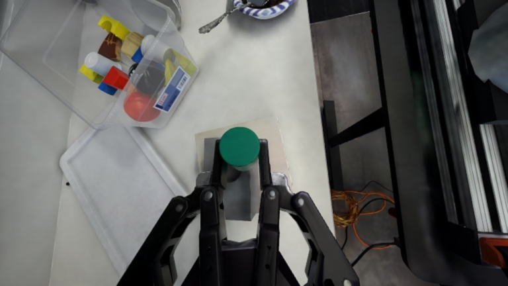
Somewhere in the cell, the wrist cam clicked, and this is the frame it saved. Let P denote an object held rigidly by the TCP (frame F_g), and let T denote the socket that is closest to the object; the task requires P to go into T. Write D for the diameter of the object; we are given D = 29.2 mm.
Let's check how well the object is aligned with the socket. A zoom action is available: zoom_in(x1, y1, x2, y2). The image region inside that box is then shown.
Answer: zoom_in(200, 100, 330, 230)
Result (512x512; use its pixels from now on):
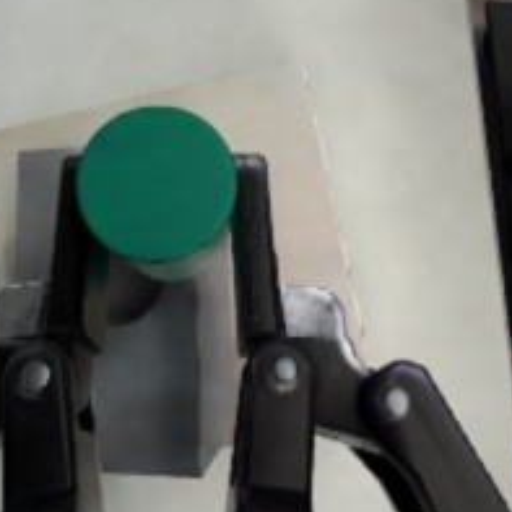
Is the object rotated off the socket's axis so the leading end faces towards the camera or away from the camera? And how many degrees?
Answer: 13° away
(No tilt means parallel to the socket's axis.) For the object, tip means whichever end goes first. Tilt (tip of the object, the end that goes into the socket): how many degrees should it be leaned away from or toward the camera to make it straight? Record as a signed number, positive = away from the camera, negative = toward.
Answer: -13°
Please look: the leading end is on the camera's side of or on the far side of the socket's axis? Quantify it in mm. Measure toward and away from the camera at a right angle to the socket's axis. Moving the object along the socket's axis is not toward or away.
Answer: 19.0 mm to the camera's side
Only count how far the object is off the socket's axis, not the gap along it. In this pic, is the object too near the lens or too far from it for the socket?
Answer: Too near
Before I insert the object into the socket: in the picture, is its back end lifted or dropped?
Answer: Lifted
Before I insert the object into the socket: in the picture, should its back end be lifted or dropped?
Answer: Dropped
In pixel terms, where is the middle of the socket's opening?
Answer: (110, 267)
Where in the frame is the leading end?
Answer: (171, 227)
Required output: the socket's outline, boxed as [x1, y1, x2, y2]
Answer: [56, 210, 166, 327]
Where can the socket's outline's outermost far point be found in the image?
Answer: (56, 264)
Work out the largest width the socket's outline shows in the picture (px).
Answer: 117
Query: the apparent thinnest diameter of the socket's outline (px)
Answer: 109
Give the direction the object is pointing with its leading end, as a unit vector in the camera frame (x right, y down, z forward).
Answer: [-0.02, 0.23, 0.97]
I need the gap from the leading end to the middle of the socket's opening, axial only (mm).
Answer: 5.4
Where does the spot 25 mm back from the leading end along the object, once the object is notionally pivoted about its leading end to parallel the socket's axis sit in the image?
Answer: (143, 222)
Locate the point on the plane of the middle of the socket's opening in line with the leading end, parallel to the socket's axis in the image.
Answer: (176, 228)
